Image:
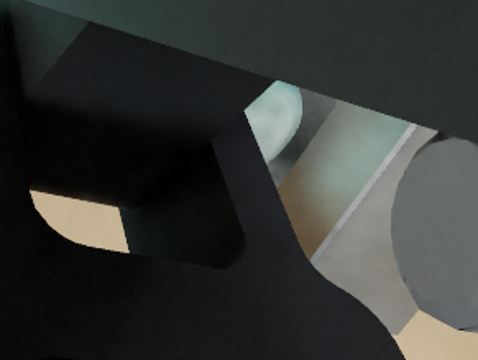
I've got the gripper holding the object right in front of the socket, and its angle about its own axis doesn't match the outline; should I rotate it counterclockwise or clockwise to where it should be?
Rotate it 4° clockwise.
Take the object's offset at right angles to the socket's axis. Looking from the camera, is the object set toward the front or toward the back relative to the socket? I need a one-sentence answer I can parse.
It is set toward the front.
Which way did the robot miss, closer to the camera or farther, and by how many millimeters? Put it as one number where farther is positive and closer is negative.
-2.2 mm
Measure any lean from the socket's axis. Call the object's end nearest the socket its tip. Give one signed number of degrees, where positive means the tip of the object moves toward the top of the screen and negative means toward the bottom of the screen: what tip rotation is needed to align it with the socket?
2
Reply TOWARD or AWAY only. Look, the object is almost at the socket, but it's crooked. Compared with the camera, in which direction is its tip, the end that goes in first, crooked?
AWAY
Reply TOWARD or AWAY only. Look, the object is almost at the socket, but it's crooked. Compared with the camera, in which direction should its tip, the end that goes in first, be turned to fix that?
TOWARD
